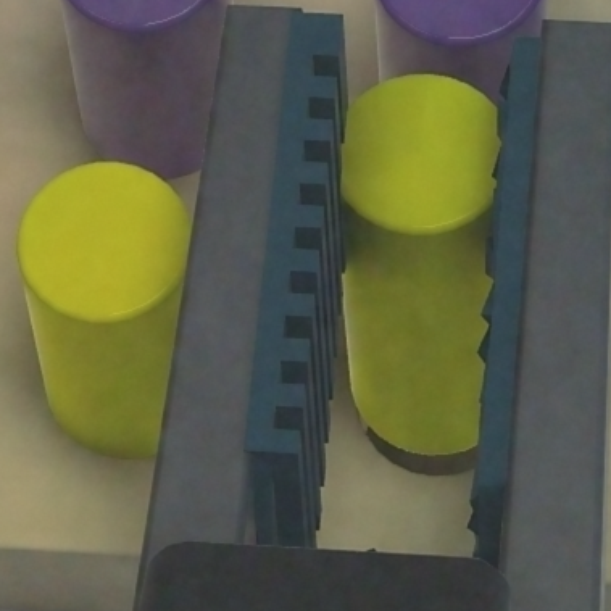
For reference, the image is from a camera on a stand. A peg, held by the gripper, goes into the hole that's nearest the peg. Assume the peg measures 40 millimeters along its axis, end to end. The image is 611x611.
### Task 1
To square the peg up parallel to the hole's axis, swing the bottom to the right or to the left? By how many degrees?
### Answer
0°

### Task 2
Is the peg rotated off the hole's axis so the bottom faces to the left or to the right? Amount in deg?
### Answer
0°

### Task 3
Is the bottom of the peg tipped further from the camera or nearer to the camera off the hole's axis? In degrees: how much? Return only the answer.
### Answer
Nearer, 3°

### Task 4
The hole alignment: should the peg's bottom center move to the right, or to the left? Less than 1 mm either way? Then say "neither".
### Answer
neither

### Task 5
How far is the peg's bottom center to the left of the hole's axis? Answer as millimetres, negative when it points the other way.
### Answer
0.2

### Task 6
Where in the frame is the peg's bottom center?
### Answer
(436, 381)

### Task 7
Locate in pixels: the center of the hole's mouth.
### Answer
(439, 398)

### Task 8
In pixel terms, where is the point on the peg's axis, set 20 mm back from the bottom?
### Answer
(429, 271)

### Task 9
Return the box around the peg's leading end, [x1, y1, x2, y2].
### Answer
[351, 306, 520, 457]

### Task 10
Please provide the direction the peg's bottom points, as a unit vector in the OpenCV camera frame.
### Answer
[0.07, 0.47, 0.88]

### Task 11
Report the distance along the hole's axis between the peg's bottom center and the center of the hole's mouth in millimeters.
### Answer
2.7 mm

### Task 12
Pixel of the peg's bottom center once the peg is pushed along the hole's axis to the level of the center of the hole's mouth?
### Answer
(436, 393)

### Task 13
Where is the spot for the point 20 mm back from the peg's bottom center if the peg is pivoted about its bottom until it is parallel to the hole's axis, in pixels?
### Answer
(431, 284)

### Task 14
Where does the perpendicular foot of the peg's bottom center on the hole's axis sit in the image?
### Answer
(439, 385)
